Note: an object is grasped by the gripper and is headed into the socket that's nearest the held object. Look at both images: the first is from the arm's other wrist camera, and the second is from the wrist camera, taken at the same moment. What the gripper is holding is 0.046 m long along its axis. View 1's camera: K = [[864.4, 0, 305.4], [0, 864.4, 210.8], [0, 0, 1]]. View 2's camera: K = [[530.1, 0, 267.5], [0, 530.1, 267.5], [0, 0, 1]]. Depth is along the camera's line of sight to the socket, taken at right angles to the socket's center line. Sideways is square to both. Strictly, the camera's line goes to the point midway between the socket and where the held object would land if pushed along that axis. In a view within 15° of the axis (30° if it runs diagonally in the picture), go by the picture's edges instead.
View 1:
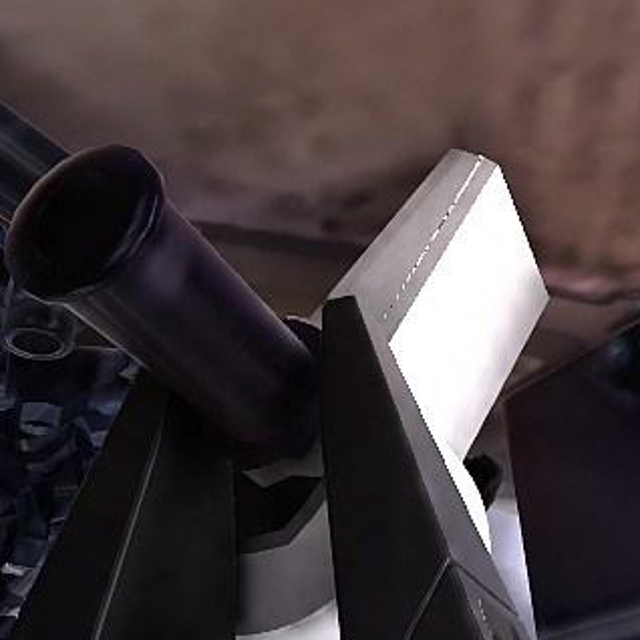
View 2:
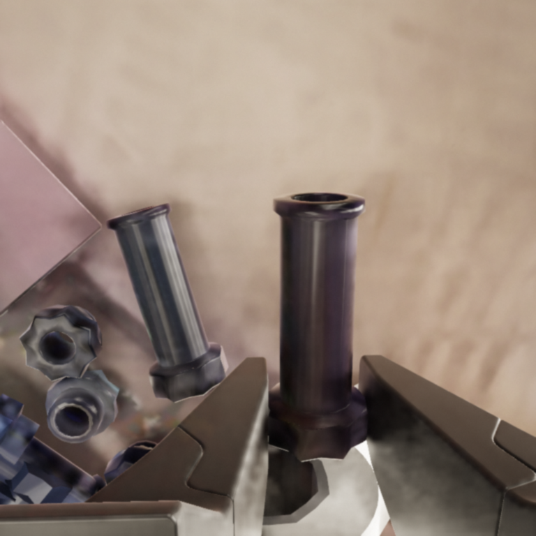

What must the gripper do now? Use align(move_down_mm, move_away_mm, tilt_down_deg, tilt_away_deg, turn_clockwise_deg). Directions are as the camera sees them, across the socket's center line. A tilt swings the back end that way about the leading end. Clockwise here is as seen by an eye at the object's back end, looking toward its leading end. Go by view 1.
align(7.9, 5.8, -1, 0, 0)
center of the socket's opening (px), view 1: (254, 460)
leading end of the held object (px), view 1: (293, 412)
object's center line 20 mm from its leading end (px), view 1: (217, 342)
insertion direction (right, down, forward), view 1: [0.39, 0.56, 0.73]
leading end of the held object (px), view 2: (314, 433)
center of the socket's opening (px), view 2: (265, 478)
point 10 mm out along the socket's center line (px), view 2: (265, 433)
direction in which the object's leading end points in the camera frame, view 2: [0.01, 0.96, 0.28]
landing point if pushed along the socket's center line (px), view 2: (313, 472)
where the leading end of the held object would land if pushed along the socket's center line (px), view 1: (320, 437)
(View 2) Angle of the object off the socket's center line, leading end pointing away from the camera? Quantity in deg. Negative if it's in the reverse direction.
0
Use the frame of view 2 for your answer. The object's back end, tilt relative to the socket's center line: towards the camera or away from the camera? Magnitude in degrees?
0 degrees
